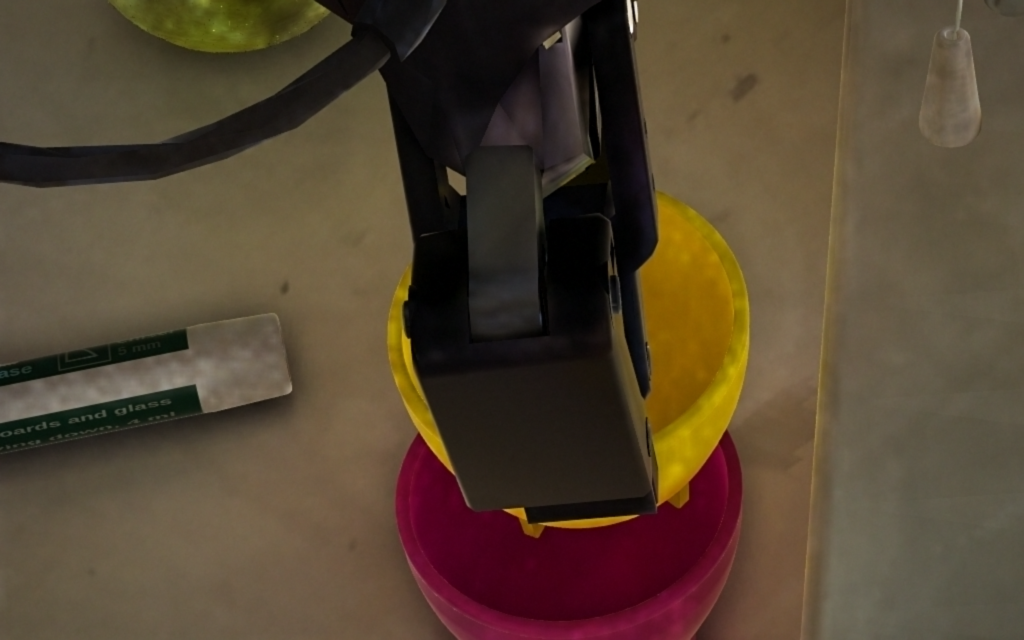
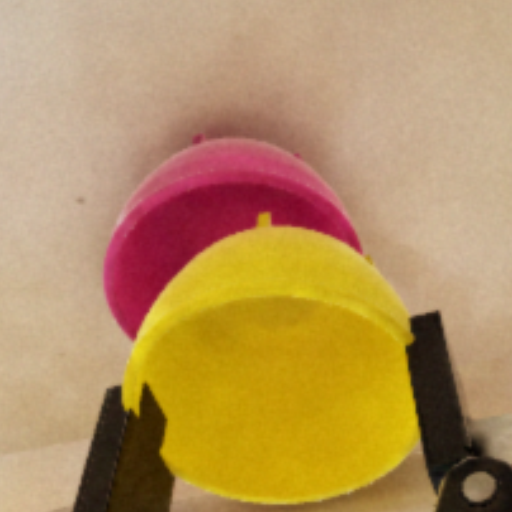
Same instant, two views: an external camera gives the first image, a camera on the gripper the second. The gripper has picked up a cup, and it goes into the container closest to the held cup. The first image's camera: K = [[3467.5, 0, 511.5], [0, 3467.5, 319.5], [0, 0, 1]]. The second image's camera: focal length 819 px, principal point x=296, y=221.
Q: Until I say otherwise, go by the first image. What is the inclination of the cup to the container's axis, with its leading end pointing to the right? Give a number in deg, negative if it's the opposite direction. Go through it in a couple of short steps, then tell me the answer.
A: Leading end at x=589, y=434
10 mm back along its center line: x=582, y=401
If it were straight, that would be at x=584, y=398
The difference has a component of 2.0 px to the left
At about 5.96 px/mm, that's 2.0 / 5.96 = 0.3 mm
Its tail end leans asin(0.3 / 10) = 2° that way, so its leading end points to the right
Answer: 2

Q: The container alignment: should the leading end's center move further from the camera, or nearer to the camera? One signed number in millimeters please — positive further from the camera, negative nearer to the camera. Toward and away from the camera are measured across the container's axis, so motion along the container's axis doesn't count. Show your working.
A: The first image: leading end at x=589, y=434, container at x=567, y=487
The second image: leading end at x=280, y=293, container at x=235, y=285
Let g be the gap along the axis, d the offset away from the first image's camera, and s the offset to the right in the first image
s ≈ 4.8 mm
In the first image it looks 8.4 mm out along the axis: 0.6 g + 0.8 d - 0.01 s = 8.4
In the second image it looks 2.2 mm out along the axis: 0.62 g - 0.32 d + 0.72 s = 2.2
Solving: g = 2.5 mm, d = 8.7 mm
Answer: -8.7

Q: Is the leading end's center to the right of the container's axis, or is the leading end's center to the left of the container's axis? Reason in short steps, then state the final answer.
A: Leading end at x=589, y=434, container at x=567, y=487
Gap along the axis ≈ 2.4 mm
Pushed straight in, it lands at x=590, y=443
Its miss has a component of 28.4 px to the right
Scale that way ≈ 5.89 px/mm
Offset = 28.4 / 5.89 = 4.8 mm
Answer: right

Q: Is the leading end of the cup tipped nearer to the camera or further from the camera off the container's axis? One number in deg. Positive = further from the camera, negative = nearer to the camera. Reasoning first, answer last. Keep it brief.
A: If it were straight, the cup would be seen about 38° from end-on
It's seen about 34° from end-on
Its tail end leans 38 - 34 = 4° nearer to the camera, so its leading end points further from the camera
Answer: 4
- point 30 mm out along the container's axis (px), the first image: x=551, y=376
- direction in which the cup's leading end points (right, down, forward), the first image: [0.12, 0.57, 0.81]
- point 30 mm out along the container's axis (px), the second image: x=239, y=380
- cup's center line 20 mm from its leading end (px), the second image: x=279, y=354
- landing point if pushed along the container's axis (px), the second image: x=279, y=286

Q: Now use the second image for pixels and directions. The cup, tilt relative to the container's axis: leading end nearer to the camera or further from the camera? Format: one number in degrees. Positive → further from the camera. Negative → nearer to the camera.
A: 0

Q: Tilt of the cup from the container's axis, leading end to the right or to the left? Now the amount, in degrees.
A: 5° right
